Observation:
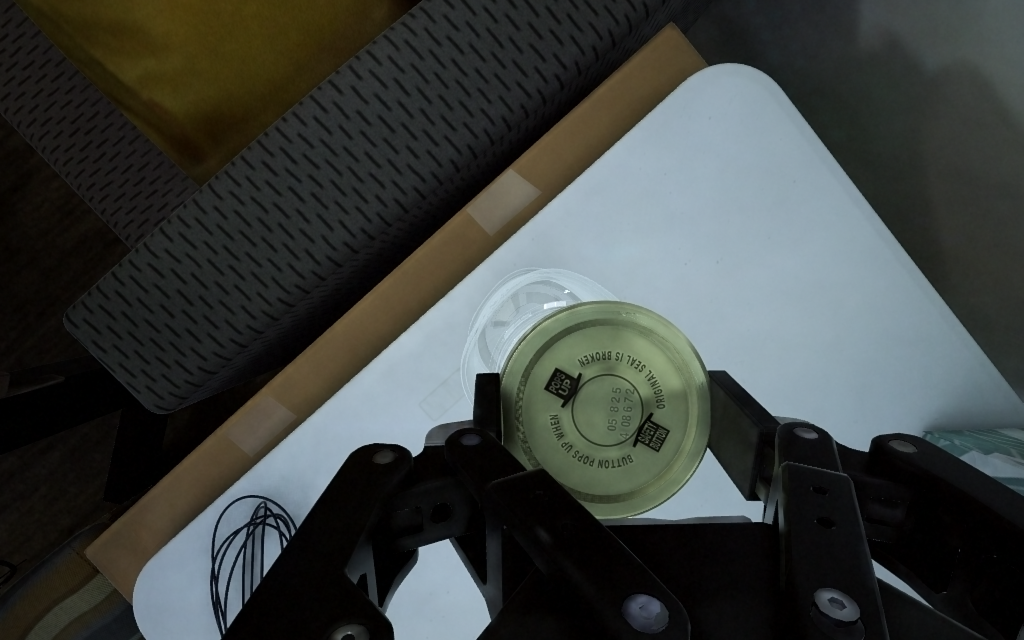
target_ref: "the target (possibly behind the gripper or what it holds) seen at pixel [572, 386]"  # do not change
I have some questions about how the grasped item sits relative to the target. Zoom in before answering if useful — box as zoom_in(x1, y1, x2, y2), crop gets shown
zoom_in(450, 210, 820, 580)
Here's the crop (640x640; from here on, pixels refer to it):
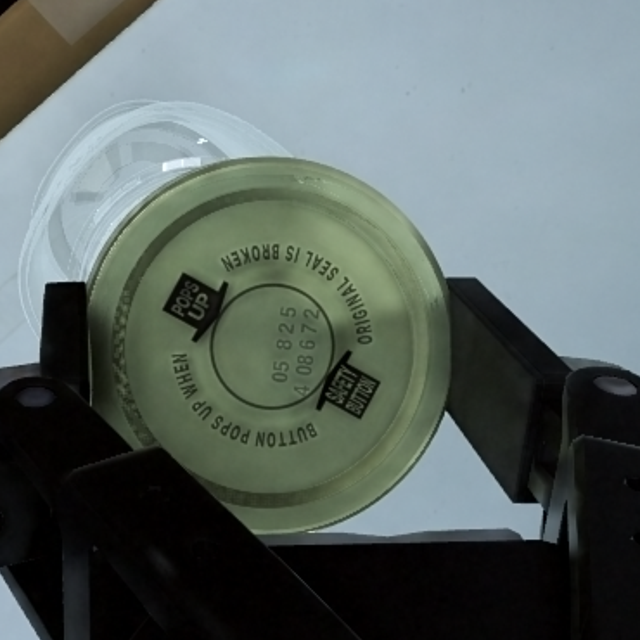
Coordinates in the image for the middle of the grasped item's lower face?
(257, 337)
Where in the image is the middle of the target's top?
(211, 305)
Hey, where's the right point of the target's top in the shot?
(343, 304)
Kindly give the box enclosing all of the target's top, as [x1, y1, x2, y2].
[77, 173, 342, 435]
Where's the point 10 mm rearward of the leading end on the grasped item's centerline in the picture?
(270, 347)
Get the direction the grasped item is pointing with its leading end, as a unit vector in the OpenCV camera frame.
[-0.05, 0.00, 1.00]
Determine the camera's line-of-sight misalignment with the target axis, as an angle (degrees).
16°
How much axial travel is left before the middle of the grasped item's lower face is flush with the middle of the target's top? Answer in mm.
35 mm
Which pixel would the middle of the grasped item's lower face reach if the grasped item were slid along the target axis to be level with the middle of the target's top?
(224, 297)
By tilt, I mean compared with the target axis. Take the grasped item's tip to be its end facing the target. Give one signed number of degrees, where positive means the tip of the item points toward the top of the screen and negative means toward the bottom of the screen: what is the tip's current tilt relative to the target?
-5
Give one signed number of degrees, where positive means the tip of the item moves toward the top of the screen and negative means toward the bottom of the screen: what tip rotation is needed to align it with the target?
5
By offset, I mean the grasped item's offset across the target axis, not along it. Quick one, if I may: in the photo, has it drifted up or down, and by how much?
Up, 2 mm
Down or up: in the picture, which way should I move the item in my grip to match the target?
down
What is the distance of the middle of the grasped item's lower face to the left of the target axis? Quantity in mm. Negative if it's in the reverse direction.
-3
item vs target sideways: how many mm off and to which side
3 mm, right
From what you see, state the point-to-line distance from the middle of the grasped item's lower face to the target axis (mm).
4 mm
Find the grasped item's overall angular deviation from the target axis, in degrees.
5°
